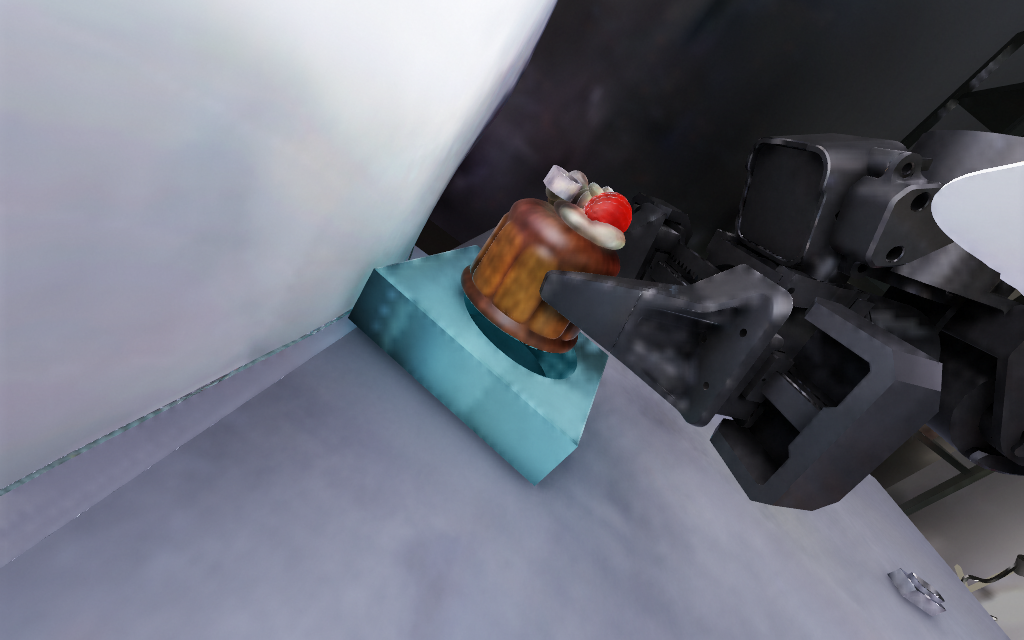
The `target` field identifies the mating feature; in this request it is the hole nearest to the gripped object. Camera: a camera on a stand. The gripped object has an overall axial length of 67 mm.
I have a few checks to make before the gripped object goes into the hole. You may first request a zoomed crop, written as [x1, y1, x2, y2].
[360, 120, 670, 430]
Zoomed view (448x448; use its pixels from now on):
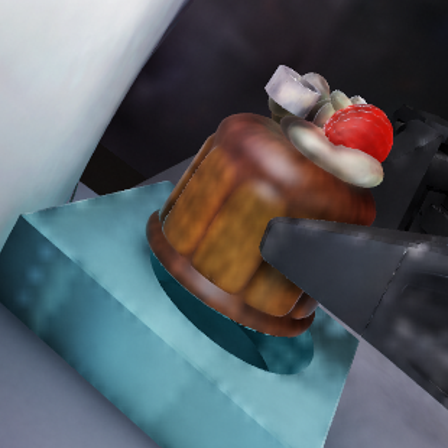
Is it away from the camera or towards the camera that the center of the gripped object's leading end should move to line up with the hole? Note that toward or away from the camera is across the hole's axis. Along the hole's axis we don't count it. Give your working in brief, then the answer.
Leading end at (228, 273), hole at (235, 297)
Gap along the axis ≈ 4.3 mm
Pushed straight in, it lands at (221, 282)
Its miss has a component of 2.7 px away from the camera
Scale that way ≈ 1.26 px/mm
Offset = 2.7 / 1.26 = 2.1 mm
Answer: towards
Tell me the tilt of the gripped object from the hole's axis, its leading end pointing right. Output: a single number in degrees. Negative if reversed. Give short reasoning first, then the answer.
Leading end at (228, 273)
50 mm back along its center line: (314, 141)
If it were straight, that would be at (324, 149)
The difference has a component of 12.0 px left
At about 3.4 px/mm, that's 12.0 / 3.4 = 3.5 mm
Its top leans asin(3.5 / 50) = 4° that way, so its leading end points right
Answer: 4
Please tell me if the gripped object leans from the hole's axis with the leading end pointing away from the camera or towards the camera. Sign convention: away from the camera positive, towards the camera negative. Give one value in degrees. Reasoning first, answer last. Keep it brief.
If it were straight, the gripped object would be seen about 67° from end-on
It's seen about 68° from end-on
Its top leans 68 - 67 = 1° away from the camera, so its leading end points towards the camera
Answer: -1
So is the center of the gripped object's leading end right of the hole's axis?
no
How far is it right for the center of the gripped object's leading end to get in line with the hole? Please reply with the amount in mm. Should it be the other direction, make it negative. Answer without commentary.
6.7
